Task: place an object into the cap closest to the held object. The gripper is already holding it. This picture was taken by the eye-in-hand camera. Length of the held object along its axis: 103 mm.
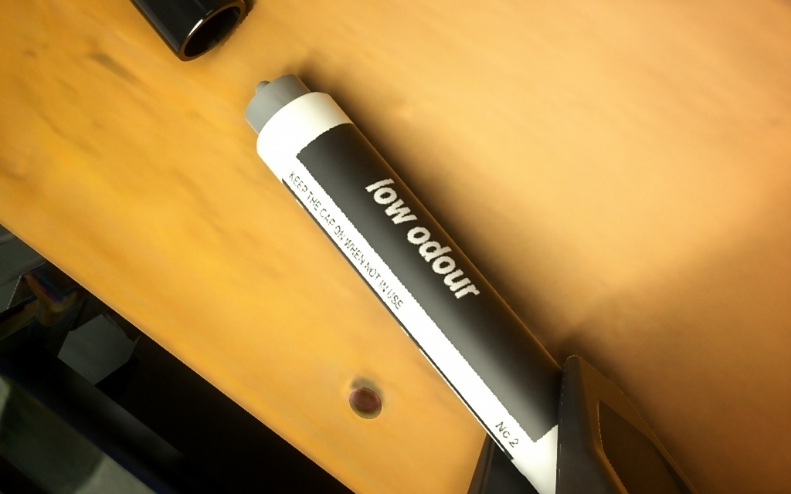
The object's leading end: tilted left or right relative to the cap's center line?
Right

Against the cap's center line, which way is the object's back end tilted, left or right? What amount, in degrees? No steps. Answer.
Left, 2 degrees

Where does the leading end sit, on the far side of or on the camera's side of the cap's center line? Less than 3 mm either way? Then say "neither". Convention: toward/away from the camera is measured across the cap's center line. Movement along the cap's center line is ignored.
neither

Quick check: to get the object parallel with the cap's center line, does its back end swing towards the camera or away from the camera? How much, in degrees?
Away, 12 degrees

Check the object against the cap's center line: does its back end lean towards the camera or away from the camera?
Towards

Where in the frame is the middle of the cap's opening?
(212, 31)

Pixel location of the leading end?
(259, 83)

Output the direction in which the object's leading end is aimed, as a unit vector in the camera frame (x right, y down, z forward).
[-0.63, -0.75, 0.21]

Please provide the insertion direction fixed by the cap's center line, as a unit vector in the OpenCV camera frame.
[-0.66, -0.75, 0.00]

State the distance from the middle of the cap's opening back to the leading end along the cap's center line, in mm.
13.3 mm

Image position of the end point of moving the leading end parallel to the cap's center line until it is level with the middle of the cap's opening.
(215, 33)

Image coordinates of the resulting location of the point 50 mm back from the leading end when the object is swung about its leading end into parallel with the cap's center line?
(426, 271)

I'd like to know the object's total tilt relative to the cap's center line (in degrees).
12 degrees
